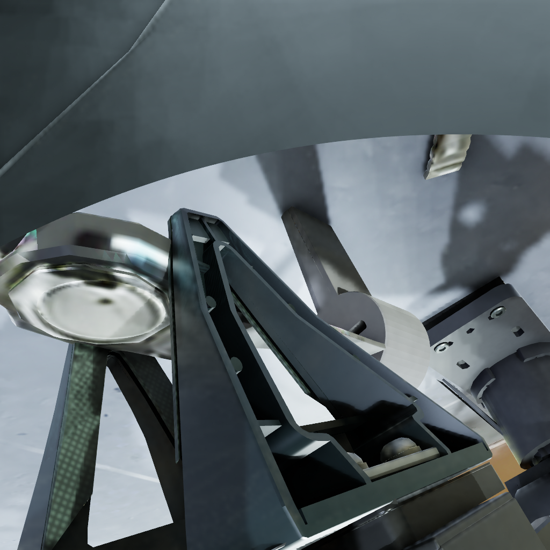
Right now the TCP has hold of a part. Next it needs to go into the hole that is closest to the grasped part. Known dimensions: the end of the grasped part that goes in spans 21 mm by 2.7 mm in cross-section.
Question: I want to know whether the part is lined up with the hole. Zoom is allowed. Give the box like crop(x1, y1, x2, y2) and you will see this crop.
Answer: crop(180, 220, 460, 500)
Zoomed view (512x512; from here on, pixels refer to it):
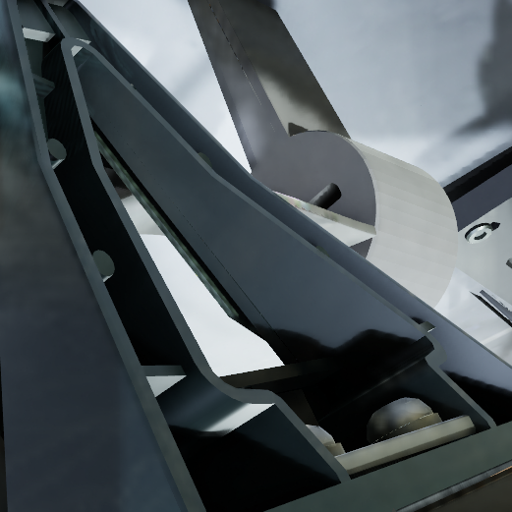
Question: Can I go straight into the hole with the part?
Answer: Not yet. Roll the part 16° anticlockwise, as seen from its tail end. Shift the part 3.1 mm toward the top of the picture and 11.2 mm further from the camera. Then slide it straight in.
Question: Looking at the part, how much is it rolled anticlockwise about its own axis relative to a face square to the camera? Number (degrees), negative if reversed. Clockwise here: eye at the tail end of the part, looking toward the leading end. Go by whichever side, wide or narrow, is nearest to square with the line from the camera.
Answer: +34
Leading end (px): (333, 249)
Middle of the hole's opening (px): (299, 221)
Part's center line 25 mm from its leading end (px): (243, 219)
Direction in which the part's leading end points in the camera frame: [0.73, 0.30, 0.62]
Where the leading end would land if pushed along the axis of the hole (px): (336, 249)
